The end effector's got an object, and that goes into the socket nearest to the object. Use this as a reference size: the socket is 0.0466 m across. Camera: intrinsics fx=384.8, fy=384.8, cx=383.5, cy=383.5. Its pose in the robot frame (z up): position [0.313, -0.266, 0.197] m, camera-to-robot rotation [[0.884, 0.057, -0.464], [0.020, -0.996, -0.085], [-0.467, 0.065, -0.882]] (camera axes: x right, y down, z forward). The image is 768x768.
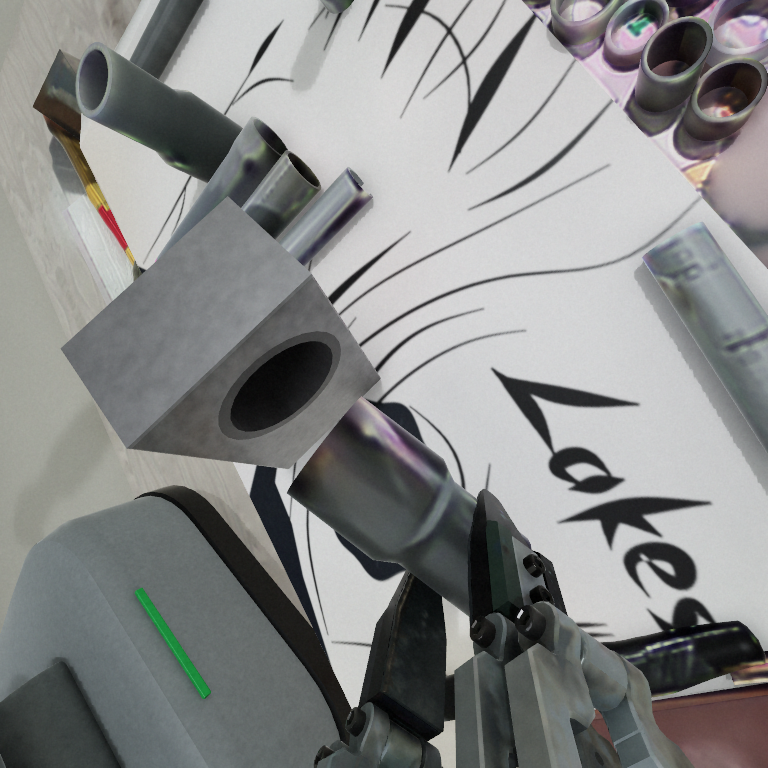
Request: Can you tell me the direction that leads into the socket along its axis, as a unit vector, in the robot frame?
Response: [-0.78, 0.62, 0.00]

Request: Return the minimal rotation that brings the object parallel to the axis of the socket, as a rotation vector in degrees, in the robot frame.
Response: [-11, -14, -1]

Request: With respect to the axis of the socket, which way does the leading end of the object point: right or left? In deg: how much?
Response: 10 degrees left

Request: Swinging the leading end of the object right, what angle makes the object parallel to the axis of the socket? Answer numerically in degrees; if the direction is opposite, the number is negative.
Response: 10

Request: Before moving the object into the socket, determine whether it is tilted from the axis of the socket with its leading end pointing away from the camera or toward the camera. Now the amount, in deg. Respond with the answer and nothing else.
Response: 15 degrees toward

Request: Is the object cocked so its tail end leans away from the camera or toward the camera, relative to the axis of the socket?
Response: Away

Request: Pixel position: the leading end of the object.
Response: (325, 443)

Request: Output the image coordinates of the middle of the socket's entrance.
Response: (285, 388)

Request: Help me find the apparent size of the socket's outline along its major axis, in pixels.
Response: 123

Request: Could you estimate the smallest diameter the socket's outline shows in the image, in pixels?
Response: 57

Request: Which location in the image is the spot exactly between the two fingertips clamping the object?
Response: (457, 521)

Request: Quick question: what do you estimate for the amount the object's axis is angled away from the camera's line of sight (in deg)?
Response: 87

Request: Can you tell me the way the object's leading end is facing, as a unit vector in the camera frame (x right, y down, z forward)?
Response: [-0.80, -0.60, 0.03]

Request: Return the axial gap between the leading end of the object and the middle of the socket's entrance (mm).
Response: 27.8

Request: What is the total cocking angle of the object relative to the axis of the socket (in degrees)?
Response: 18
